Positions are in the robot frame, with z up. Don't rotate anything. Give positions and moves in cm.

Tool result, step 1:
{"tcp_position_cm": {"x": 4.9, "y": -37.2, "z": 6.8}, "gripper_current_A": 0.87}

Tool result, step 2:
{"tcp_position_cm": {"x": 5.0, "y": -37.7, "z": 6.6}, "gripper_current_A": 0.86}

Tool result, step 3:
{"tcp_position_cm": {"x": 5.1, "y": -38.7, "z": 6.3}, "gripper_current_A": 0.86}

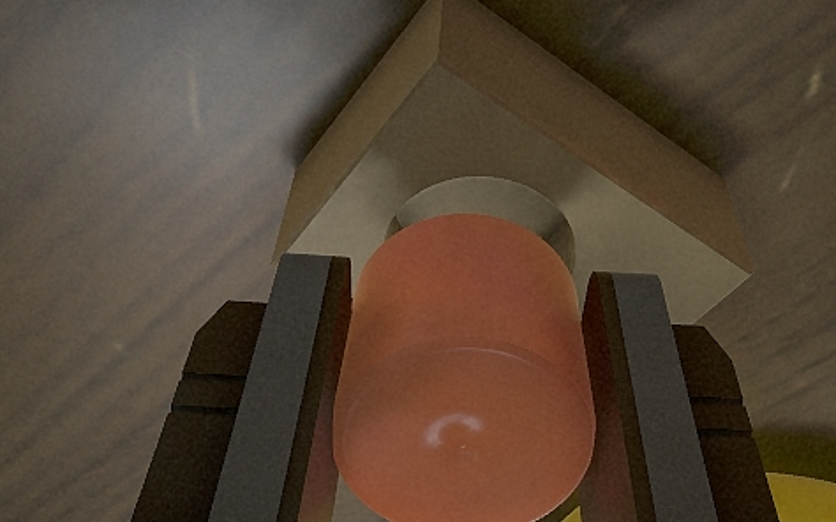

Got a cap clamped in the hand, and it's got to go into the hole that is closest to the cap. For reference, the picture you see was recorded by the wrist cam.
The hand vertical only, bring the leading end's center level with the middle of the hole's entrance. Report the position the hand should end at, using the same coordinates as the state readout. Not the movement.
{"x": 5.1, "y": -38.7, "z": 4.0}

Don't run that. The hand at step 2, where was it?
{"x": 5.0, "y": -37.7, "z": 6.6}
